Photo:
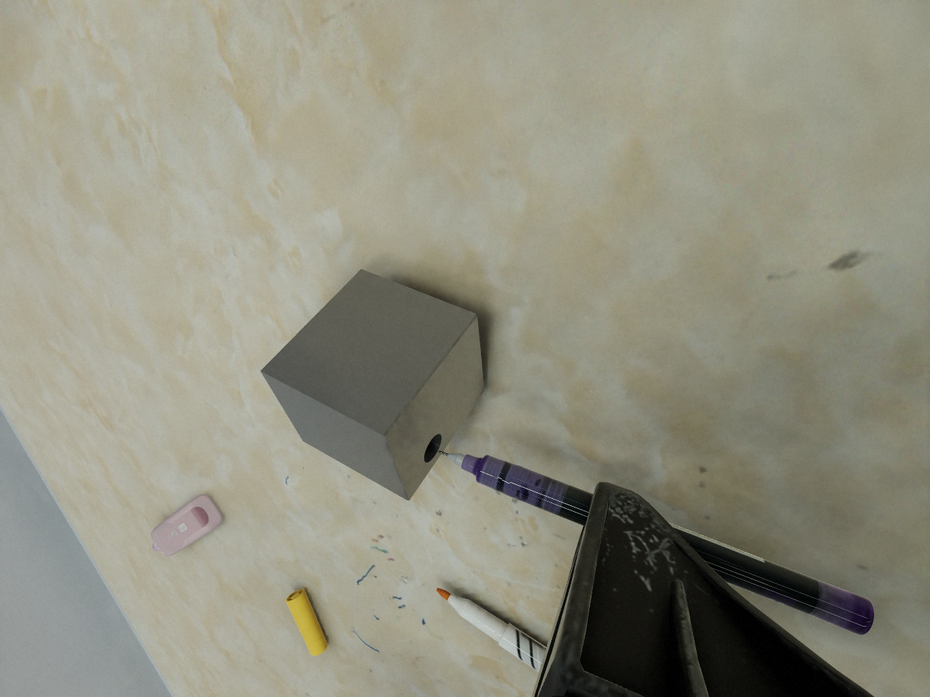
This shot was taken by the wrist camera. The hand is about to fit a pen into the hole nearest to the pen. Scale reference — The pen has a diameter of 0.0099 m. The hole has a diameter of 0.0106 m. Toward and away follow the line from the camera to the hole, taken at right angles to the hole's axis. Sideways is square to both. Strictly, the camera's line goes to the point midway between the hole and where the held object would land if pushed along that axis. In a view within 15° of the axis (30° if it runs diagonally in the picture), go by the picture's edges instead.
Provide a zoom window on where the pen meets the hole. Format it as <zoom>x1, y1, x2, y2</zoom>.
<zoom>380, 390, 530, 540</zoom>
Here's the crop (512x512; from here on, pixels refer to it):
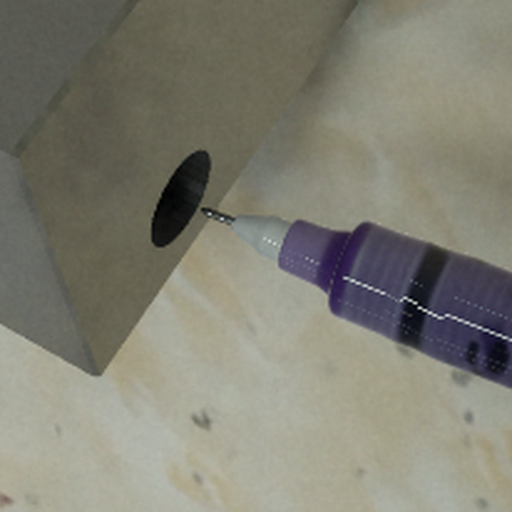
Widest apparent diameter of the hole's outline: 107 px
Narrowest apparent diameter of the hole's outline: 38 px
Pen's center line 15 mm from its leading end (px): (349, 266)
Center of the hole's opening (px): (181, 198)
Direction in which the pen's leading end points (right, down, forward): [-0.92, -0.30, 0.26]

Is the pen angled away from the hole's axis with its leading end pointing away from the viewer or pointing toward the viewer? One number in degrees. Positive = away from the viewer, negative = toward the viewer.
-6

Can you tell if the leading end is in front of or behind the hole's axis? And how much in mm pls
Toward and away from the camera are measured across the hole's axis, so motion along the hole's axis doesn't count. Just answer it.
In front, 8 mm

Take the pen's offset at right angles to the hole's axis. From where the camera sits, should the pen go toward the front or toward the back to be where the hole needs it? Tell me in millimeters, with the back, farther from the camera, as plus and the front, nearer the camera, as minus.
+8 mm
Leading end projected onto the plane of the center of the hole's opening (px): (152, 184)
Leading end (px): (201, 209)
